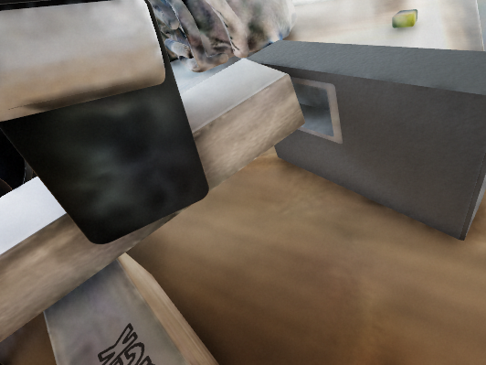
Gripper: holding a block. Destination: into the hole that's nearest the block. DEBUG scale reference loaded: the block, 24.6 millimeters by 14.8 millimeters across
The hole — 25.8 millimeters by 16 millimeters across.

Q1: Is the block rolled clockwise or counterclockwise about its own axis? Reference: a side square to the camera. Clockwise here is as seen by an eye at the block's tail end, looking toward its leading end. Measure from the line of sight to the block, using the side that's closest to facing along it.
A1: Clockwise
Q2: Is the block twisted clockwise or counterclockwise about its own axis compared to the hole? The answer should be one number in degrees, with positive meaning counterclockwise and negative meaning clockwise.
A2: 2
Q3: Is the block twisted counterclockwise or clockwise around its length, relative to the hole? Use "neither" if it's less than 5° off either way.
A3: neither
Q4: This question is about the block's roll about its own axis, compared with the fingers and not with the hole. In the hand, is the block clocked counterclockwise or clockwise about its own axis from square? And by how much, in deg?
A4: Counterclockwise, 3°
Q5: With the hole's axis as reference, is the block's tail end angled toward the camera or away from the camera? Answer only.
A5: Away
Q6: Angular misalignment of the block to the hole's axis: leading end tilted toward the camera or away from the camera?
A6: Toward
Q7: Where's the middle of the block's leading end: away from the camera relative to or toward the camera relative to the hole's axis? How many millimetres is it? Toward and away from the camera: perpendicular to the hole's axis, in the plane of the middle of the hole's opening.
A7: Toward, 3.4 mm
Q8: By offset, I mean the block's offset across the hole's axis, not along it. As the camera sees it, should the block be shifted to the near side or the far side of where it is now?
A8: the far side
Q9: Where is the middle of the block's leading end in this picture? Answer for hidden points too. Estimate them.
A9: (273, 88)
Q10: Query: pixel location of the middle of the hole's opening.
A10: (296, 105)
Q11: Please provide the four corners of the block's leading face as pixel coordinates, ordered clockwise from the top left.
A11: (243, 57), (289, 73), (306, 123), (262, 98)
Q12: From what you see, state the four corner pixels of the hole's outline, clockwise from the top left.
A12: (260, 76), (326, 88), (334, 137), (274, 117)
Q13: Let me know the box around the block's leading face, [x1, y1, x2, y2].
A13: [243, 57, 306, 123]
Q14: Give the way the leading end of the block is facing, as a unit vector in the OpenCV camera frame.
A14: [0.77, -0.57, 0.29]
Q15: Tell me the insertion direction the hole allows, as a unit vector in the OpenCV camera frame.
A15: [0.65, -0.58, 0.49]
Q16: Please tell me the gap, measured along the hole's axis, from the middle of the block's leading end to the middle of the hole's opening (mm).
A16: 5.2 mm
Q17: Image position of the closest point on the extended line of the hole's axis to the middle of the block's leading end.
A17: (284, 114)
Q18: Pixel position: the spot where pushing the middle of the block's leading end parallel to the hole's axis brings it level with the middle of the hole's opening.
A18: (285, 79)
